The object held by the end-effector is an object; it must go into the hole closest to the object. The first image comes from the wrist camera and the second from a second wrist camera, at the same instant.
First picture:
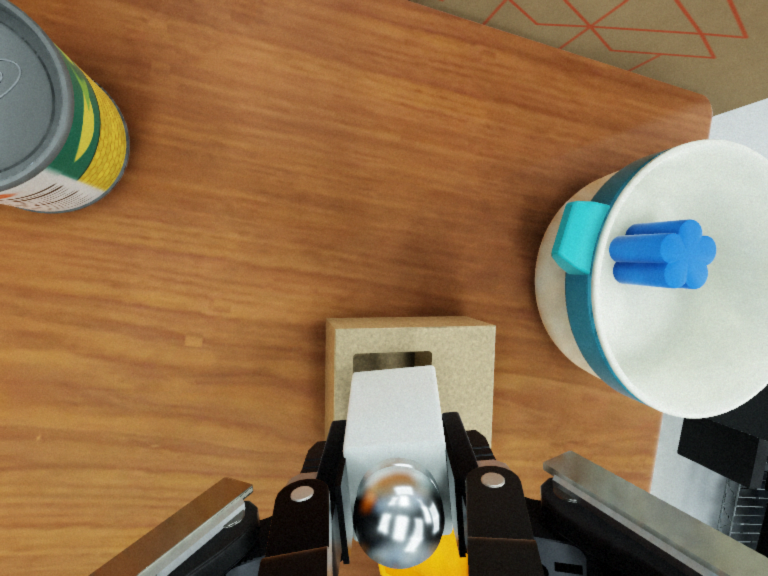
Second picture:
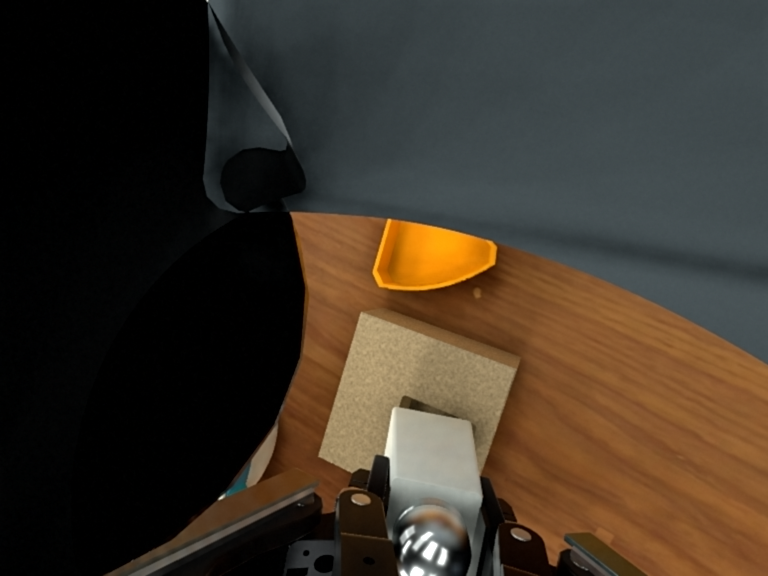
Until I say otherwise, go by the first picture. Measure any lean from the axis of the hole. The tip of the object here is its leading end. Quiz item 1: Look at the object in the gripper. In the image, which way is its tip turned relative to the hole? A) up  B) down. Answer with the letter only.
A
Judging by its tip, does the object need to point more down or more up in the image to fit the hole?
down
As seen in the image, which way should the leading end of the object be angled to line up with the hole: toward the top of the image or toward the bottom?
bottom
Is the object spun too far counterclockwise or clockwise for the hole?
Counterclockwise
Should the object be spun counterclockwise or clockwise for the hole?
Clockwise
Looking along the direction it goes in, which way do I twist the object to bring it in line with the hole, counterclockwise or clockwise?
Twist it 7.3° clockwise.
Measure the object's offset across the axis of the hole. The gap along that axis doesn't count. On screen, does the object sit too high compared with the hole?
No
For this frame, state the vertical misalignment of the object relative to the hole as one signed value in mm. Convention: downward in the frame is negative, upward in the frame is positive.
-2.6 mm
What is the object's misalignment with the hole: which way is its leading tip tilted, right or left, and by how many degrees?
Right, 15.9 degrees
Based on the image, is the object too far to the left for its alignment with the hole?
Yes
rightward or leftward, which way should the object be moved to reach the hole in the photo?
rightward
